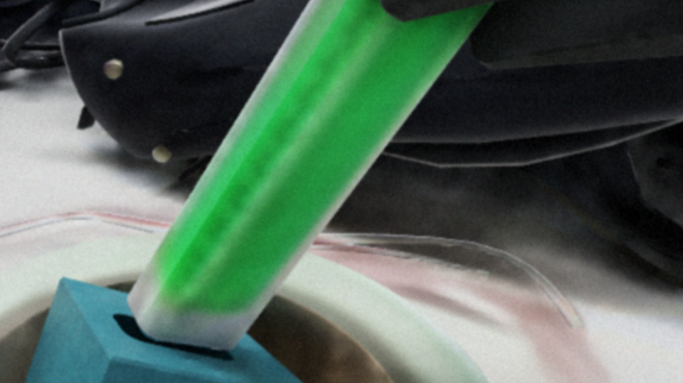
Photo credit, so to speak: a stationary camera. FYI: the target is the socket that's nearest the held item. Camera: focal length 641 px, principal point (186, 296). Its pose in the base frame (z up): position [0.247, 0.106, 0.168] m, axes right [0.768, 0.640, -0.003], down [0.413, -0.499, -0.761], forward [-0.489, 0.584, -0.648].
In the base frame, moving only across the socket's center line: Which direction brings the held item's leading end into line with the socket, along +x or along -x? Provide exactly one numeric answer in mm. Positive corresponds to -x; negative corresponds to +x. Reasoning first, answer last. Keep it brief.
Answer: Move right ≈ -0.2 mm, along [0.87, 0.41, -0.28]
Move farther from the camera ≈ -0.6 mm, along [-0.49, 0.72, -0.49]
x: -0.2 × 0.87 + -0.6 × -0.49 = 0.1 mm
Final answer: -0.1
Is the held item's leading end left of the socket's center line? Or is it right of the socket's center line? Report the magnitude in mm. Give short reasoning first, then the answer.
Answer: Leading end at (179, 326), socket at (174, 337)
Gap along the axis ≈ 1.9 mm
Pushed straight in, it lands at (175, 336)
Its miss has a component of 1.3 px right
Scale that way ≈ 5.9 px/mm
Offset = 1.3 / 5.9 = 0.2 mm
Final answer: 0.2 mm right
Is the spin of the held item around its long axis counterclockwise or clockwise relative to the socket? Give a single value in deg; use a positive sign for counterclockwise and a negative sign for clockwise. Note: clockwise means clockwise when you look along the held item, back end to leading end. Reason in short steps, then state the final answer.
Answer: Across its leading end, its midline runs from (130, 318) to (223, 334)
Matched to the socket, that would run from (127, 310) to (227, 341)
So it's rolled about 11° counterclockwise
Final answer: +11
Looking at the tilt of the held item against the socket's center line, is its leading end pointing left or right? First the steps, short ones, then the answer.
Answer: Leading end at (179, 326)
50 mm back along its center line: (362, 58)
If it were straight, that would be at (295, 32)
The difference has a component of 67.8 px right
At about 6.96 px/mm, that's 67.8 / 6.96 = 9.7 mm
Its back end leans asin(9.7 / 50) = 11° that way, so its leading end points left
Final answer: Left
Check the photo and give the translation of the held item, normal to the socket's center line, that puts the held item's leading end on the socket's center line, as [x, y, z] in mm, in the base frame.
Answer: [0.1, -0.5, 0.3]
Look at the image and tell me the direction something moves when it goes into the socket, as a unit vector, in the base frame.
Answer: [0.00, -0.56, -0.83]
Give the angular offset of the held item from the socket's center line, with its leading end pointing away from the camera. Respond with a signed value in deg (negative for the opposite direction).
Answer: +15
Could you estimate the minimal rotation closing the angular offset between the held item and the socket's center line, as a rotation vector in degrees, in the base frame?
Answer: [-7, -14, 10]
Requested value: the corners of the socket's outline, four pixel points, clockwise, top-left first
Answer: (108, 310), (212, 335), (240, 363), (128, 338)
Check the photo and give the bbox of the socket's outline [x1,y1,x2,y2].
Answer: [108, 310, 240, 363]
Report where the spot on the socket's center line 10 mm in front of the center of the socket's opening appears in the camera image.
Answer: (195, 283)
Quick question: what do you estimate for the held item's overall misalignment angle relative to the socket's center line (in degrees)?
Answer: 18
